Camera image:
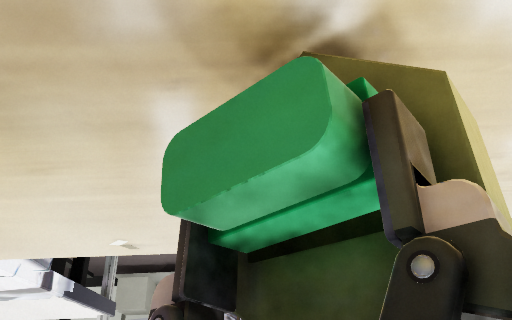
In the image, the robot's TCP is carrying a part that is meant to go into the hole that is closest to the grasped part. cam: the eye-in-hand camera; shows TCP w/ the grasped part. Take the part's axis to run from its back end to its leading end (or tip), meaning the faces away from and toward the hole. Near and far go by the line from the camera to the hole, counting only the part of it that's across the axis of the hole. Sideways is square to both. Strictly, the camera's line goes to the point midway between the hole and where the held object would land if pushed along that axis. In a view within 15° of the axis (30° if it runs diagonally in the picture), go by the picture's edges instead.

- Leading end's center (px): [313, 184]
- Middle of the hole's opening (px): [319, 197]
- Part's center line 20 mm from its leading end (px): [275, 164]
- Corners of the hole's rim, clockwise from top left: [246, 182], [402, 120], [428, 220], [247, 264]
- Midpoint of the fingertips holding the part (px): [288, 154]
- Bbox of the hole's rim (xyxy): [246, 120, 428, 264]
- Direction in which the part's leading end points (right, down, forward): [0.65, 0.34, 0.68]
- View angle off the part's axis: 39°
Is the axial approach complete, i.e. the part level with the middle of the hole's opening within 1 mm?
No
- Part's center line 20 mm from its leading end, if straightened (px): [276, 163]
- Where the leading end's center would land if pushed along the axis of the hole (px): [320, 188]
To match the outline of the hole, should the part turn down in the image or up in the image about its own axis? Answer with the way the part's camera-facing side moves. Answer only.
Down
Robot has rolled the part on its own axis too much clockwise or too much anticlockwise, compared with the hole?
anticlockwise
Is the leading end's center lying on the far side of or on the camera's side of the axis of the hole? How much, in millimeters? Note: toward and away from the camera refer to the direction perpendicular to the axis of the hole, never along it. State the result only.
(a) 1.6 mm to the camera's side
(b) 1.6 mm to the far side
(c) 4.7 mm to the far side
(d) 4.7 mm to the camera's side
b
